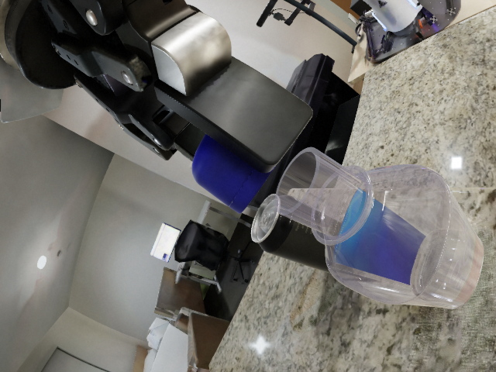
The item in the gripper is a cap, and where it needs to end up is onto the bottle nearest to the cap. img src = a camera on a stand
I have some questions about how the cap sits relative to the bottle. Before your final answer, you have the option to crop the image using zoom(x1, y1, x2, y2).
zoom(190, 90, 360, 260)
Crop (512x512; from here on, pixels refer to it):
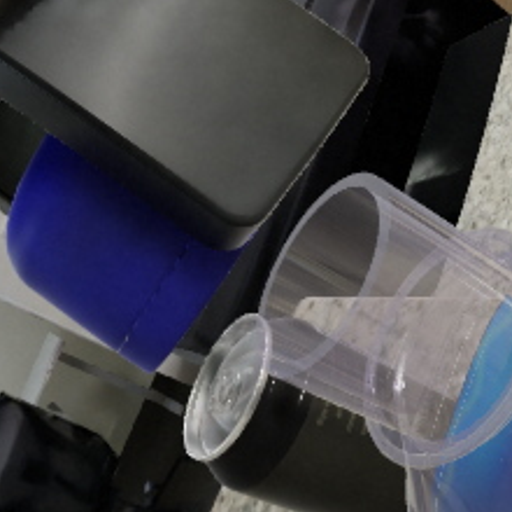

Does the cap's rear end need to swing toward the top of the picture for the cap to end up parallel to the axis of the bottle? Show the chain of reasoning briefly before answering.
Leading end at [231, 253]
10 mm back along its center line: [152, 200]
If it were straight, that would be at [147, 211]
The difference has a component of 11.2 px toward the top of the picture
At about 9.64 px/mm, that's 11.2 / 9.64 = 1.2 mm
Its rear end leans asin(1.2 / 10) = 7° that way, so its leading end points toward the bottom of the picture
Answer: no

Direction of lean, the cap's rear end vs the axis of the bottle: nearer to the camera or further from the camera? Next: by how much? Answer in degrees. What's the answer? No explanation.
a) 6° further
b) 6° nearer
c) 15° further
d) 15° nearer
c

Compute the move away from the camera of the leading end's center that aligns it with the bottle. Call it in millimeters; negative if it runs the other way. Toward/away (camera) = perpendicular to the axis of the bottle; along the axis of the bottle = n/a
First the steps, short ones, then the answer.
Leading end at [231, 253], bottle at [316, 272]
Gap along the axis ≈ 10.2 mm
Pushed straight on, it lands at [308, 293]
Its miss has a component of 2.9 px nearer to the camera
Scale that way ≈ 3.8 px/mm
Offset = 2.9 / 3.8 = 0.8 mm
Answer: 0.8

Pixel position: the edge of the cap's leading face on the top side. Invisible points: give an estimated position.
[310, 134]

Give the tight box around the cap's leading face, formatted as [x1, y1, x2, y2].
[150, 133, 313, 375]

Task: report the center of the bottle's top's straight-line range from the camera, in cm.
7.4 cm

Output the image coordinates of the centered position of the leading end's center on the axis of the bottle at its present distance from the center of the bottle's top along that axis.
[240, 231]
